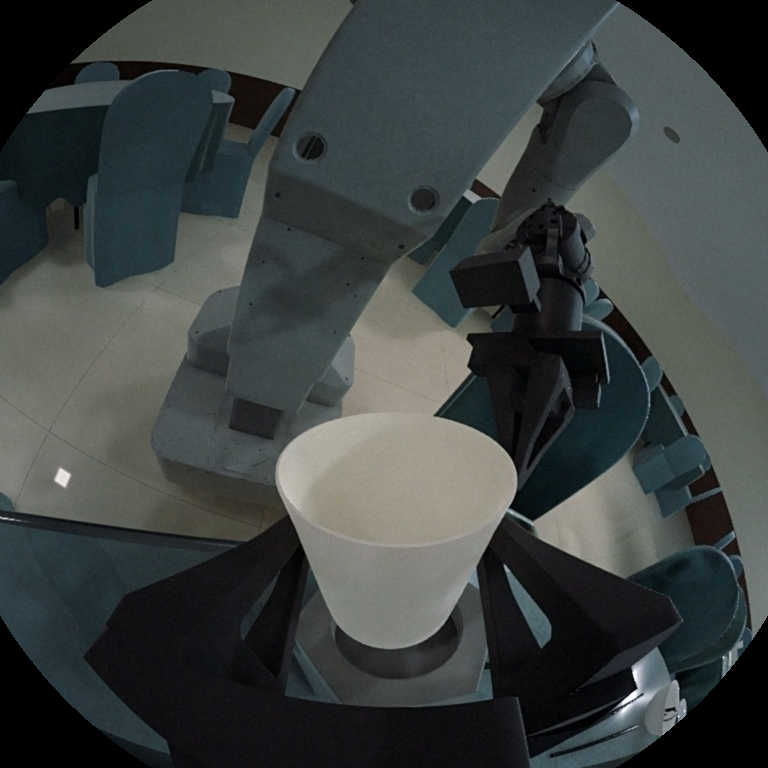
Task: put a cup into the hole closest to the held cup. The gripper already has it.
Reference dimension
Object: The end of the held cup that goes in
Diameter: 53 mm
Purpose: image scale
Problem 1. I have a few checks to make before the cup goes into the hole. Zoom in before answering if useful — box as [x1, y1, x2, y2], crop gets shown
[170, 368, 570, 768]
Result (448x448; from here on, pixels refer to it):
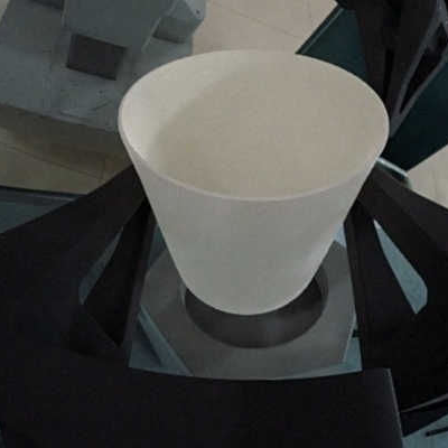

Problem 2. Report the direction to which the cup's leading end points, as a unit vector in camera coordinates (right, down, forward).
[-0.02, 0.95, 0.30]

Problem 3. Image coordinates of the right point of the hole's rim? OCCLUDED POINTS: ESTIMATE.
(328, 284)

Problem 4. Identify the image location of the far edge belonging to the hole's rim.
(258, 230)

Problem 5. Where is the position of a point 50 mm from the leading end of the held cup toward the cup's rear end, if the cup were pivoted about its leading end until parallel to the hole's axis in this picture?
(250, 166)

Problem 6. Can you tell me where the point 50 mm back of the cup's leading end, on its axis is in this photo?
(251, 165)

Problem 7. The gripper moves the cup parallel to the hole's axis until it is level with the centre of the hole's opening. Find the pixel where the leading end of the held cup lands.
(245, 278)

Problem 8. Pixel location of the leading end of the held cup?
(246, 259)

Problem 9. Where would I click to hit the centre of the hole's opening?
(255, 284)

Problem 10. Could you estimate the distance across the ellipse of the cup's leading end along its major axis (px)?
132 px

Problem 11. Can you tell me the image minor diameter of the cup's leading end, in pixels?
103 px

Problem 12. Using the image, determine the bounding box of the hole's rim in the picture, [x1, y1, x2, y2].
[180, 230, 328, 348]

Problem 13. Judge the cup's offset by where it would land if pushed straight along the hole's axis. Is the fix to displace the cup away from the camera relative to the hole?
No

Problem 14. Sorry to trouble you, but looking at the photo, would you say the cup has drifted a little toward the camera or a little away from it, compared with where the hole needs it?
away
